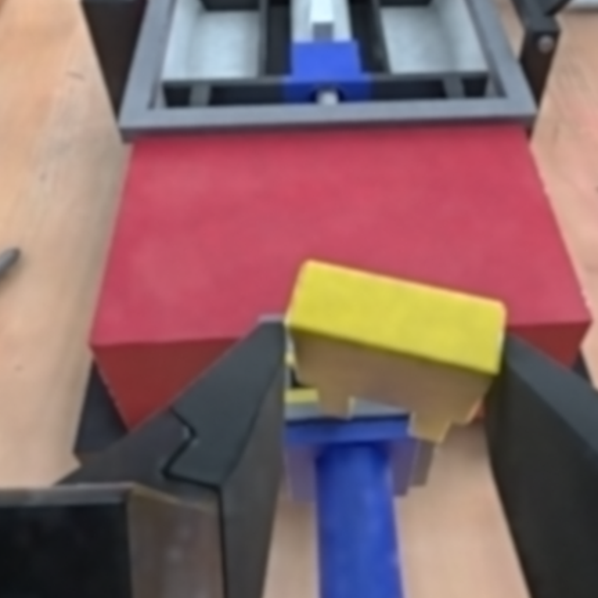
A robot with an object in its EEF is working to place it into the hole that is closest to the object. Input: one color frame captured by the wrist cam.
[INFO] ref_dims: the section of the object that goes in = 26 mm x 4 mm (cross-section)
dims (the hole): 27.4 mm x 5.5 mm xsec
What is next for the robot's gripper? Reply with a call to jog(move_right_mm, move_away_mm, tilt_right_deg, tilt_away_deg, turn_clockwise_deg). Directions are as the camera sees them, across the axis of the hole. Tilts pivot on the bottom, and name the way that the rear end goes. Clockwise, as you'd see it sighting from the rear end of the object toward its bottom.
jog(-7.8, 11.6, 0, 11, -17)

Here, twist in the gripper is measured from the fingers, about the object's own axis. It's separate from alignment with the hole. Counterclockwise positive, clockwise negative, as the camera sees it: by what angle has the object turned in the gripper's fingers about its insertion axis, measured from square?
-13.3°

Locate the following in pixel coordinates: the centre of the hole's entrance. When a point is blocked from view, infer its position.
(348, 373)

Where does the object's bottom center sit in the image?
(380, 422)

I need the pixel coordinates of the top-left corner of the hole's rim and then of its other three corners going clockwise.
(286, 363), (408, 357), (412, 384), (286, 390)

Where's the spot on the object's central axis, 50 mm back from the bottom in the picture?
(392, 340)

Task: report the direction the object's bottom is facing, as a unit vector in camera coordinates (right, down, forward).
[0.01, 0.55, 0.83]

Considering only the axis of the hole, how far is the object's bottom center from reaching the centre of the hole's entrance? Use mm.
1.7 mm

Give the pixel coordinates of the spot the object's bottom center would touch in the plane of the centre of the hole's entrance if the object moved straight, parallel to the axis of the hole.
(379, 425)

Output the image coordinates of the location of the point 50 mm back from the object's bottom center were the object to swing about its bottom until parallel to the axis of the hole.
(395, 287)

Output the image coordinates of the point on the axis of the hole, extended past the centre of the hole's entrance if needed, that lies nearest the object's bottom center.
(348, 370)
